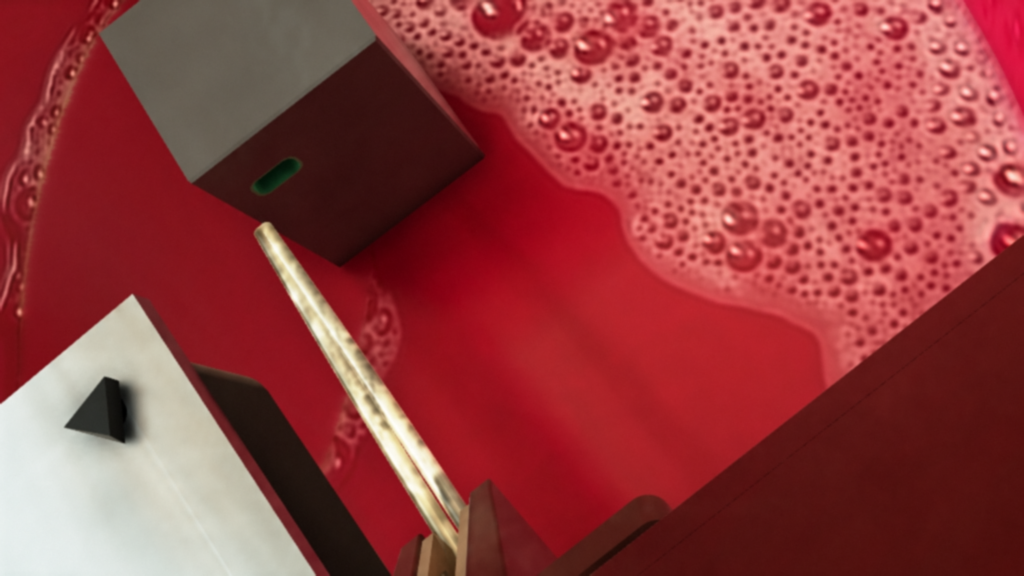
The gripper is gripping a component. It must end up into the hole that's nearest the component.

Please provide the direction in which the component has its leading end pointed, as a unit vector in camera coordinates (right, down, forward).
[-0.54, -0.72, 0.43]
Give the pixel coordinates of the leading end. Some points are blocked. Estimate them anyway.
(261, 226)
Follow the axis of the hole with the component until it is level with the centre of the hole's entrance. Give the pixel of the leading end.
(237, 188)
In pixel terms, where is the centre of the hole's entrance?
(276, 176)
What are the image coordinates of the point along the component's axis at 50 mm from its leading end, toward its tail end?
(425, 480)
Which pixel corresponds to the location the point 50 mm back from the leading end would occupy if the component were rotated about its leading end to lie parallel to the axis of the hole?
(427, 494)
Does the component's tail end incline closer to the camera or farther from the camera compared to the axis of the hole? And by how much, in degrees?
Closer, 7°
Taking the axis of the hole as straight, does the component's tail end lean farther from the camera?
No
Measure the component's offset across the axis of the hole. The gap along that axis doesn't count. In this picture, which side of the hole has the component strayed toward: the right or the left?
It has strayed toward the left.
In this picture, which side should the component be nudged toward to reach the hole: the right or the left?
It should be nudged toward the right.
